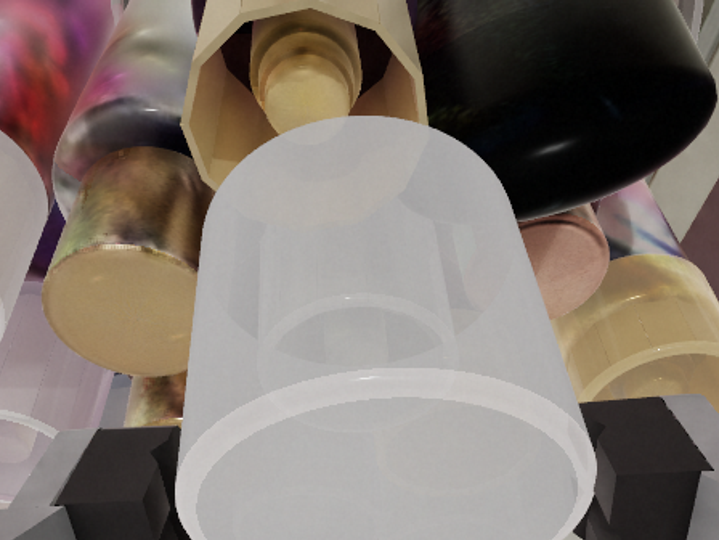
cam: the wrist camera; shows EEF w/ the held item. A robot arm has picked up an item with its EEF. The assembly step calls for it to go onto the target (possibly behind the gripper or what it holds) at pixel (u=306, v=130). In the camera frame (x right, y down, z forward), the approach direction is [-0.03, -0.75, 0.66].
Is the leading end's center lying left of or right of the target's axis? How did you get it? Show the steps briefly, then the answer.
Leading end at (358, 260), target at (306, 130)
Gap along the axis ≈ 26.8 mm
Pushed straight on, it lands at (352, 166)
Its miss has a component of 44.2 px right
Scale that way ≈ 5.61 px/mm
Offset = 44.2 / 5.61 = 7.9 mm
=> right
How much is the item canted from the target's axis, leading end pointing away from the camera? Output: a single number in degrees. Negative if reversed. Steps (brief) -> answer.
If it were straight, the item would be seen about 39° from end-on
It's seen about 40° from end-on
Its back end leans 40 - 39 = 1° away from the camera, so its leading end points toward the camera
=> -1
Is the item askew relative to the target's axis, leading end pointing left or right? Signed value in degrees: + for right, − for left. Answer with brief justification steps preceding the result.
Leading end at (358, 260)
30 mm back along its center line: (371, 409)
If it were straight, that would be at (369, 407)
The difference has a component of 2.3 px right
At about 7.7 px/mm, that's 2.3 / 7.7 = 0.3 mm
Its back end leans asin(0.3 / 30) = 1° that way, so its leading end points left
=> -1
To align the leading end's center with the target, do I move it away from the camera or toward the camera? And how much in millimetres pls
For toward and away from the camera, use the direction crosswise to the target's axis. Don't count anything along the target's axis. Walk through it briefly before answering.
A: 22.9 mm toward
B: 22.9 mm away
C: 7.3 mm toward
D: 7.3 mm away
Leading end at (358, 260), target at (306, 130)
Gap along the axis ≈ 26.8 mm
Pushed straight on, it lands at (352, 166)
Its miss has a component of 37.4 px away from the camera
Scale that way ≈ 5.11 px/mm
Offset = 37.4 / 5.11 = 7.3 mm
=> C
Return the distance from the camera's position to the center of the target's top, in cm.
13.2 cm
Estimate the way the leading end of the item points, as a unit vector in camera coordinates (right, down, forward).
[-0.04, -0.76, 0.65]
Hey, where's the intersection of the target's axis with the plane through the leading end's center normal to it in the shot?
(306, 223)
